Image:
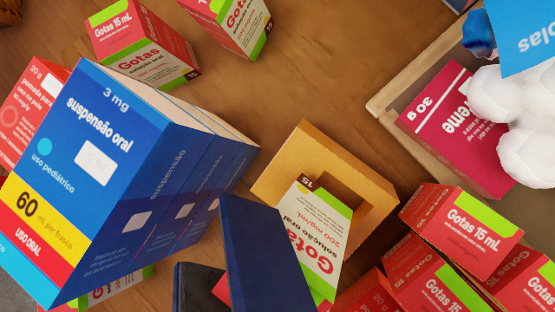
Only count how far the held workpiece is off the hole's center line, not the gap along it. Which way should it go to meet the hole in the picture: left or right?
Right
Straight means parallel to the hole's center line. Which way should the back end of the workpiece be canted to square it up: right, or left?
It should be canted right.
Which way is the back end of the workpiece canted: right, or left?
It's canted left.
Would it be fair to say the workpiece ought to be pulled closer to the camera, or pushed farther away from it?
pushed
